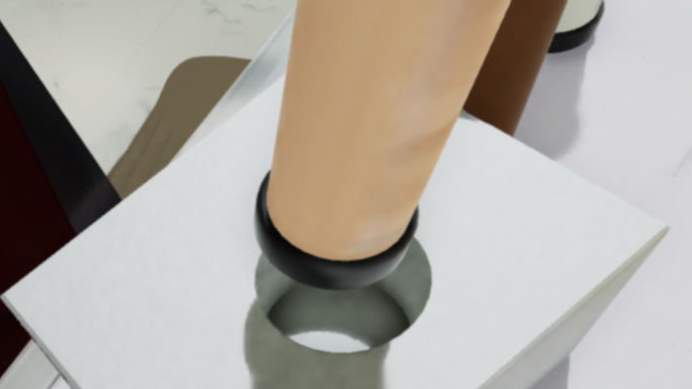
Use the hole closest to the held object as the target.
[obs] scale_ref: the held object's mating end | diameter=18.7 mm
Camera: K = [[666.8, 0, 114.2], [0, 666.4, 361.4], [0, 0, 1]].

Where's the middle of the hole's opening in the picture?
(340, 276)
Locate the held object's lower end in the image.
(329, 228)
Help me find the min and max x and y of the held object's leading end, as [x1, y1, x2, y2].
[253, 169, 408, 292]
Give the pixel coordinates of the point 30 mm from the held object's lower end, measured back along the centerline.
(408, 6)
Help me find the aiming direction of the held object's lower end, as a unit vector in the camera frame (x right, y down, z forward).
[0.07, 0.43, 0.90]
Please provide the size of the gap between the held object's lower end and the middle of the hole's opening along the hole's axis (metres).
0.0115 m
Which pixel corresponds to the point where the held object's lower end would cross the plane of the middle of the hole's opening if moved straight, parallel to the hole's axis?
(326, 278)
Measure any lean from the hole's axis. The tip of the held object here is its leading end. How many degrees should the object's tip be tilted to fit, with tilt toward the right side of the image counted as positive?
10°
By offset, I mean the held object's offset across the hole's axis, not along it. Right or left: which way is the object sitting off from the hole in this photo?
left
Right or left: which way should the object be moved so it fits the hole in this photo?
right
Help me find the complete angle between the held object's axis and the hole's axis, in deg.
10°
